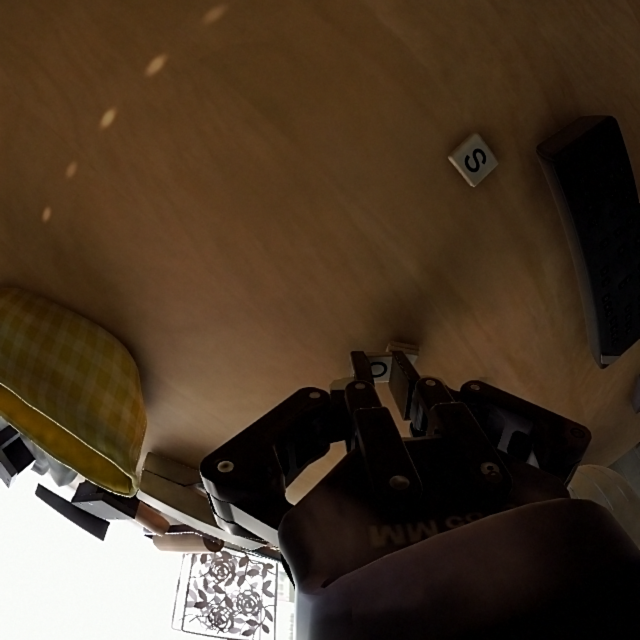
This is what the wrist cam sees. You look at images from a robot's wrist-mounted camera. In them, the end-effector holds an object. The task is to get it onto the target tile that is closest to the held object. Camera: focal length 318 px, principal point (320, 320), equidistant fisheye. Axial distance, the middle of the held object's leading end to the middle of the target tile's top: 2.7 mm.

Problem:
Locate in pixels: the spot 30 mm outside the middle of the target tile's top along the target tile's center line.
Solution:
(411, 404)
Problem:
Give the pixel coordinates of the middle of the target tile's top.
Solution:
(398, 364)
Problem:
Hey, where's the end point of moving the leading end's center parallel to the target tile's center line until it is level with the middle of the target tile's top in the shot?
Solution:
(374, 361)
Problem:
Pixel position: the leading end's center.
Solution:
(375, 365)
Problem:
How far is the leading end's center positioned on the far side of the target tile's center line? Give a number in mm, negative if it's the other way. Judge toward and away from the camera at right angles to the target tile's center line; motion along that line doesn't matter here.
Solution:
-7
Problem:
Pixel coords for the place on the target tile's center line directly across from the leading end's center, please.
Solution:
(399, 368)
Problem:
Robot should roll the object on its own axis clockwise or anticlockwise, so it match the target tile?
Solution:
clockwise
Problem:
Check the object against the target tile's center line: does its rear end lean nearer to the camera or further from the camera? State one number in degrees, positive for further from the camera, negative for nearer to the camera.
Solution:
-4
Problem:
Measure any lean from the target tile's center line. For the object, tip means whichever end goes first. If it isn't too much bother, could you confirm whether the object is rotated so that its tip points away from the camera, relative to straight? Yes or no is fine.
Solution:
Yes
